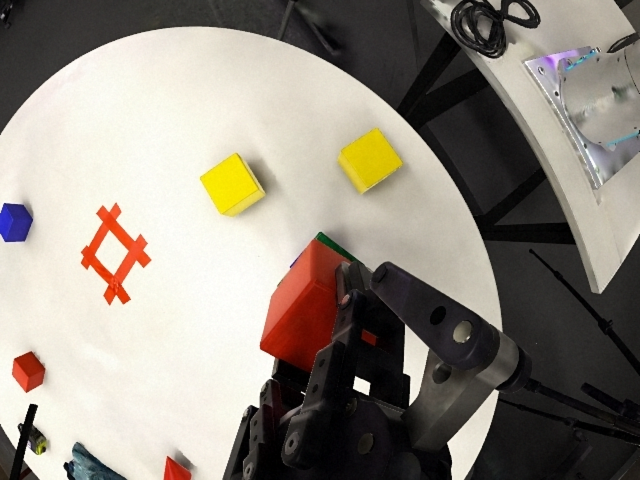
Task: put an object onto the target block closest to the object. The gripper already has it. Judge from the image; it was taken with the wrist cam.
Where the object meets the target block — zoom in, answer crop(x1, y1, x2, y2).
crop(250, 170, 450, 370)
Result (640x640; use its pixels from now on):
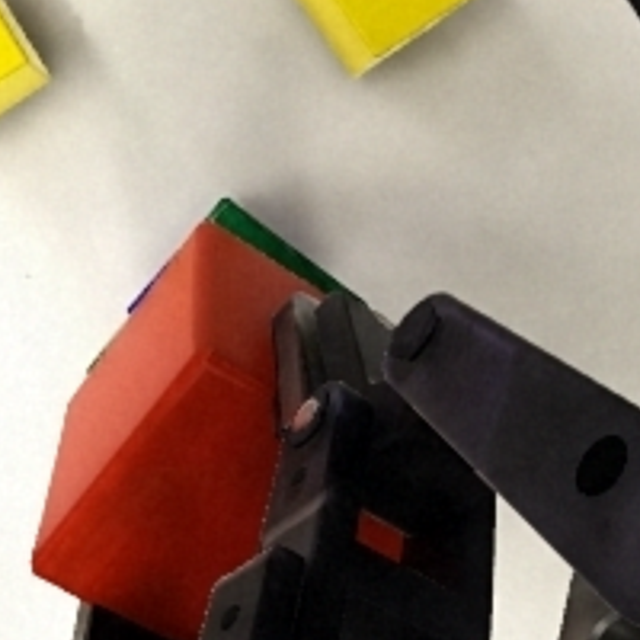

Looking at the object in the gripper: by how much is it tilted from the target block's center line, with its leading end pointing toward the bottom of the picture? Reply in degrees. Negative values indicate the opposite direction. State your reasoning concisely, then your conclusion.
Leading end at (237, 379)
50 mm back along its center line: (242, 547)
If it were straight, that would be at (245, 442)
The difference has a component of 111.5 px toward the bottom of the picture
At about 6.44 px/mm, that's 111.5 / 6.44 = 17.3 mm
Its tail end leans asin(17.3 / 50) = 20° that way, so its leading end points toward the top of the picture
=> -20

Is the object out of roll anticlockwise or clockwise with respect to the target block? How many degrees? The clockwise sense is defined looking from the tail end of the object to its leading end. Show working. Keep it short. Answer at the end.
Across its leading end, its midline runs from (129, 314) to (337, 438)
Matched to the target block, that would run from (137, 305) to (329, 446)
So it's rolled about 6° anticlockwise
=> Anticlockwise, 6 deg
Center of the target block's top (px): (244, 363)
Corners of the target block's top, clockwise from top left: (230, 200), (405, 350), (257, 518), (82, 374)
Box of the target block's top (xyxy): [82, 200, 405, 518]
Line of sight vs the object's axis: 31 deg
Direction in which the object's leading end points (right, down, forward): [-0.01, -0.37, 0.93]

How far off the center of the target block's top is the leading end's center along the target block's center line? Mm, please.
Can't tell exactly from nearly end-on: probably 9 to 30 mm. A look from the side would help.
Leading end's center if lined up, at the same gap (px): (247, 379)
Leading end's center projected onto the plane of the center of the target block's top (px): (235, 363)
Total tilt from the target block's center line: 20 deg
